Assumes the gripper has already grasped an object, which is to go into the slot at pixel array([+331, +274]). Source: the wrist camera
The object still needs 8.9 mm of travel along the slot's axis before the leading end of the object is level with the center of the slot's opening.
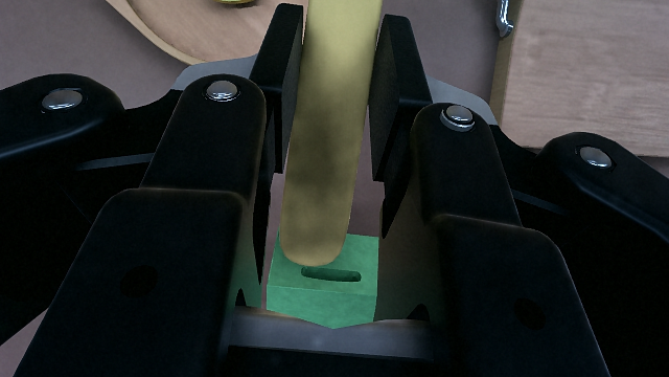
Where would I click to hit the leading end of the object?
(308, 264)

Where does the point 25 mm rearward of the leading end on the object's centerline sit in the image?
(315, 215)

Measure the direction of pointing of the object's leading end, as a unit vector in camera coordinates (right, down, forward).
[-0.15, 0.81, 0.57]

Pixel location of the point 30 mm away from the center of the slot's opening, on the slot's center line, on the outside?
(343, 226)

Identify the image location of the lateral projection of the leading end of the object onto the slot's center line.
(334, 262)

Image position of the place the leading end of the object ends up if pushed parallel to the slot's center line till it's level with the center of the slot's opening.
(306, 277)

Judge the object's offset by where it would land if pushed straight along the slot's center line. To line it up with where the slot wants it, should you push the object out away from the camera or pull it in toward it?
Push out

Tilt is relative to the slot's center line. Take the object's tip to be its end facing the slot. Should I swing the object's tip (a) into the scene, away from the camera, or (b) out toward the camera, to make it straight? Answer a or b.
a

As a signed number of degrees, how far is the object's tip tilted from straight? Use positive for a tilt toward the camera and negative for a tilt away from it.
+6°
